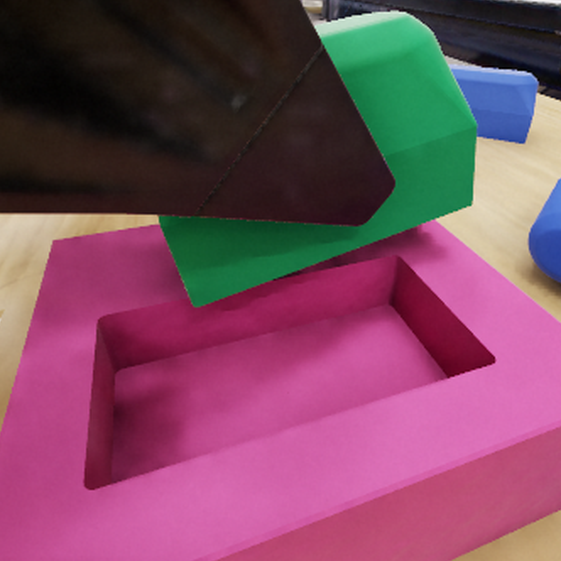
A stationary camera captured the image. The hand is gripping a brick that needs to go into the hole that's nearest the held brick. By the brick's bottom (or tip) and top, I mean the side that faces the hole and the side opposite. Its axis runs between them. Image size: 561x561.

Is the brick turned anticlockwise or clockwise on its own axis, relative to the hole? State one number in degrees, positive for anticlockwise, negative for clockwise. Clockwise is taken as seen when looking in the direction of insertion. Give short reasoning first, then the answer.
Across its bottom, its midline runs from [183, 265] to [432, 179]
Matched to the hole, that would run from [183, 263] to [434, 180]
So it's rolled about 1° anticlockwise
=> 1

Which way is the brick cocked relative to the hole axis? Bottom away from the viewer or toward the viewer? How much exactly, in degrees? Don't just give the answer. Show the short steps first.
If it were straight, the brick would be seen about 60° from end-on
It's seen about 59° from end-on
Its top leans 60 - 59 = 1° toward the viewer, so its bottom points away from the viewer
=> Away, 1°

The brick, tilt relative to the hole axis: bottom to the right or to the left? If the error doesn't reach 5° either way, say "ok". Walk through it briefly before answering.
Bottom at [316, 219]
10 mm back along its center line: [309, 181]
If it were straight, that would be at [317, 181]
The difference has a component of 7.9 px to the left
At about 4.46 px/mm, that's 7.9 / 4.46 = 1.8 mm
Its top leans asin(1.8 / 10) = 10° that way, so its bottom points to the right
=> Right

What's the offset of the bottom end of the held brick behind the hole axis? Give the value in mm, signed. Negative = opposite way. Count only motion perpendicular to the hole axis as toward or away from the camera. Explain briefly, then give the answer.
Bottom at [316, 219], hole at [287, 338]
Gap along the axis ≈ 7.4 mm
Pushed straight in, it lands at [315, 245]
Its miss has a component of 91.4 px away from the viewer
Scale that way ≈ 2.98 px/mm
Offset = 91.4 / 2.98 = 30.7 mm
=> 30.7

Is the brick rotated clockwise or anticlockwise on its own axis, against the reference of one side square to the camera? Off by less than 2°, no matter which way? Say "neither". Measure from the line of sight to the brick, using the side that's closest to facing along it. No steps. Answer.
Anticlockwise

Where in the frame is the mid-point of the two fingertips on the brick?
[332, 173]

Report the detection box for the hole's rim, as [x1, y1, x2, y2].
[82, 254, 499, 493]

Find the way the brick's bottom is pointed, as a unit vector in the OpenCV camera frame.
[0.17, 0.83, 0.53]
